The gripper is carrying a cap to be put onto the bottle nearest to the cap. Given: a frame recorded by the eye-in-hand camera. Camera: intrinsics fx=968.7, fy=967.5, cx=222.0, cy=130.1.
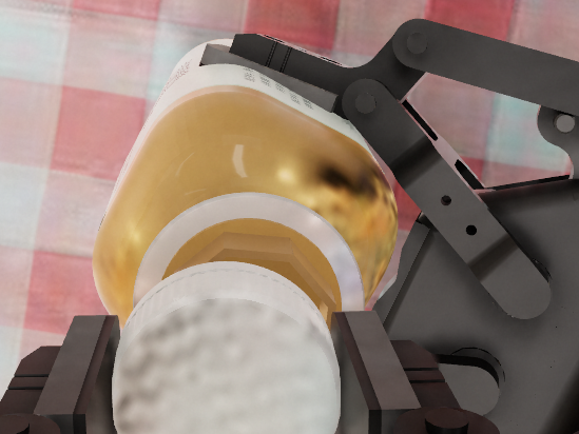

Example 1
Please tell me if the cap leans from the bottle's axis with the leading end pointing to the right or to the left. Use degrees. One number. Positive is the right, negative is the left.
0
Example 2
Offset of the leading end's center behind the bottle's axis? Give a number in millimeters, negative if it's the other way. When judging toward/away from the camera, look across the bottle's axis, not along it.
+3
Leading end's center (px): [225, 364]
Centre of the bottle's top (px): [250, 330]
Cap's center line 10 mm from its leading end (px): [226, 392]
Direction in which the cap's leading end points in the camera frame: [0.00, -0.19, 0.98]
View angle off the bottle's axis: 22°
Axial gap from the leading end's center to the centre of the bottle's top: 7 mm
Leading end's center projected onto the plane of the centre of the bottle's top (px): [225, 346]
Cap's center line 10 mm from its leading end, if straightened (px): [225, 392]
